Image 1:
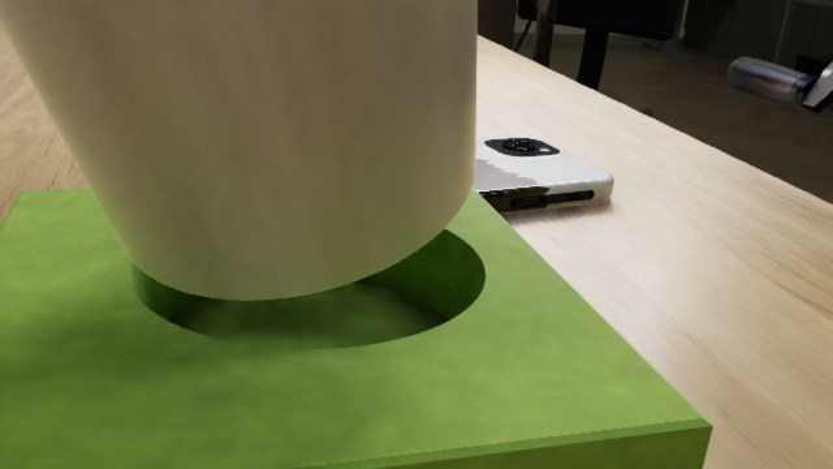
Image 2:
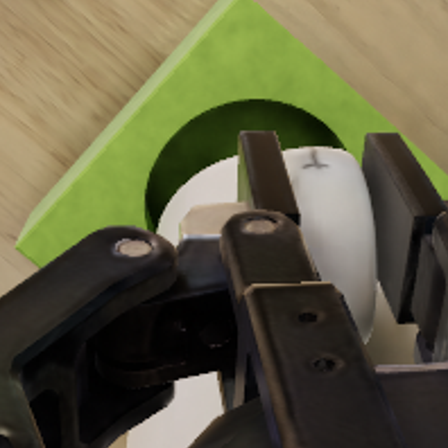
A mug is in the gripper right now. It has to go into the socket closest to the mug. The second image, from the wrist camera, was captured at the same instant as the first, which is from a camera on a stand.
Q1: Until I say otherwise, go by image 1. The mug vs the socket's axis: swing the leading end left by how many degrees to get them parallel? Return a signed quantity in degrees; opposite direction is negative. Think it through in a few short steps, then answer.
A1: Leading end at (300,187)
30 mm back along its center line: (264,41)
If it were straight, that would be at (301,29)
The difference has a component of 36.3 px left
At about 5.76 px/mm, that's 36.3 / 5.76 = 6.3 mm
Its rear end leans asin(6.3 / 30) = 12° that way, so its leading end points right
Final answer: +12
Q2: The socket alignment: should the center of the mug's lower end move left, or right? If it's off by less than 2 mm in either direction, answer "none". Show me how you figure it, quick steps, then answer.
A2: Leading end at (300,187), socket at (312,260)
Gap along the axis ≈ 18.2 mm
Pushed straight in, it lands at (299,271)
Its miss has a component of 13.0 px left
Scale that way ≈ 4.87 px/mm
Offset = 13.0 / 4.87 = 2.7 mm
Final answer: Right
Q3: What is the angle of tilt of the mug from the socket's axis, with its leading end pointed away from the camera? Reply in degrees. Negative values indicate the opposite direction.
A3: +13
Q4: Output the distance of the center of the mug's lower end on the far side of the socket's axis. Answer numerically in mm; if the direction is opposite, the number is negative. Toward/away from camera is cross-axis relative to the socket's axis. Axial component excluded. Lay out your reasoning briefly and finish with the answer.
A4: Image 1: leading end at (300,187), socket at (312,260)
Image 2: leading end at (264,240), socket at (253,205)
Let g be the gap along the axis, d the offset away from image 1's camera, and s the offset to the right in image 1
s ≈ -2.7 mm
In image 1 it looks 14.2 mm out along the axis: 0.91 g + 0.41 d = 14.2
In image 2 it looks 11.7 mm out along the axis: 0.31 g - 0.89 d - 0.34 s = 11.7
Solving: g = 18.2 mm, d = -5.8 mm
Final answer: -5.8
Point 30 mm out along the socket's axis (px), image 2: (263,234)
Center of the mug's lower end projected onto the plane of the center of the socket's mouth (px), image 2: (257,222)
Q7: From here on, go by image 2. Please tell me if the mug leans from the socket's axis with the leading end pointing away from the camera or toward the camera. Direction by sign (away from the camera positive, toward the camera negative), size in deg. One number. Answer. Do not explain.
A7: -17
